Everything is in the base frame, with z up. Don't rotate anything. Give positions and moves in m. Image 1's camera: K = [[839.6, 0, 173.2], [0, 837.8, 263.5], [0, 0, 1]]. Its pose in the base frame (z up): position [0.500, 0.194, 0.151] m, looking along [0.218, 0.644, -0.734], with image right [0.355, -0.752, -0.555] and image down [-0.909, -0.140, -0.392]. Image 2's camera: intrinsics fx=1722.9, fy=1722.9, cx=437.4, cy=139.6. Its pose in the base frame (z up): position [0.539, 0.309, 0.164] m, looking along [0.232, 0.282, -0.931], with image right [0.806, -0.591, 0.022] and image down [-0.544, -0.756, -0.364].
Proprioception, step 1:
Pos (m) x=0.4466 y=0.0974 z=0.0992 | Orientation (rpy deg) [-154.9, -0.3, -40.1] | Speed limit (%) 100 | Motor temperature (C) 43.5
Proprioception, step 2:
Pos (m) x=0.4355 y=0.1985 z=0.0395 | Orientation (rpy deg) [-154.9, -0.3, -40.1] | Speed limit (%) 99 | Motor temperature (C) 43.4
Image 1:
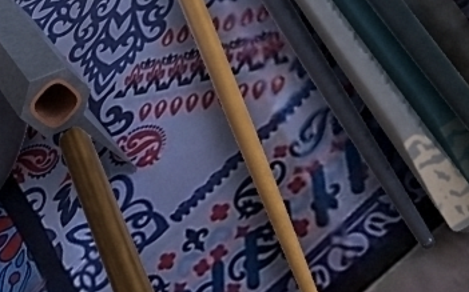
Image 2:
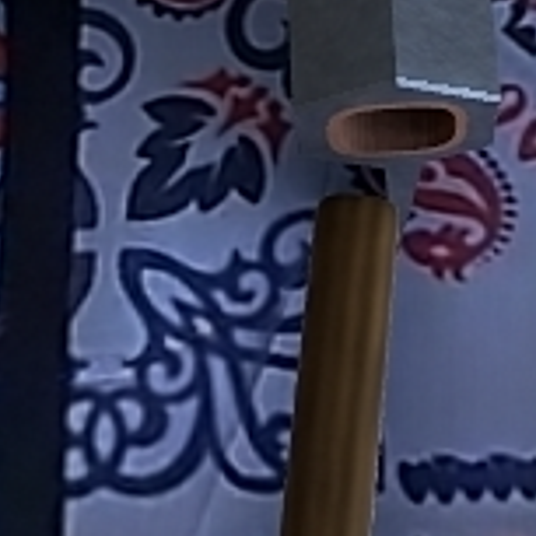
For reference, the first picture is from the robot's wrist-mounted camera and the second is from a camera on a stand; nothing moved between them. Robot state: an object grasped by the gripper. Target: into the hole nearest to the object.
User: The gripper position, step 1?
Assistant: x=0.4466 y=0.0974 z=0.0992
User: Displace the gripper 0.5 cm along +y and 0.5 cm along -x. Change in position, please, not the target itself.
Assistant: x=-0.0050 y=0.0050 z=0.0000
